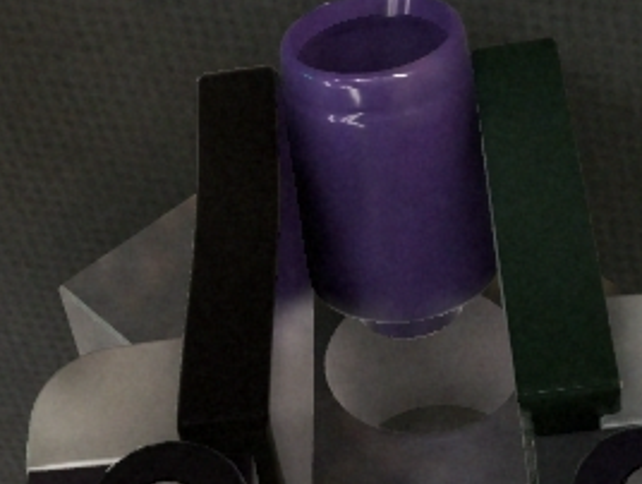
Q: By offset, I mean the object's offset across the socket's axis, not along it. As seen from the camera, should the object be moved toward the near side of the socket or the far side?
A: near
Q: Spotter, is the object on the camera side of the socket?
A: No
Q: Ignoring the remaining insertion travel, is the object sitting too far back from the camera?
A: Yes.
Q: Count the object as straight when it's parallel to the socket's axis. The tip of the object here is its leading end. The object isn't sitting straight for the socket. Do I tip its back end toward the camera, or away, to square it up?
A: Toward
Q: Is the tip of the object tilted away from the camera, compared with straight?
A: No
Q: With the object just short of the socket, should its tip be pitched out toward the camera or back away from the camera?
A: Back away from the camera
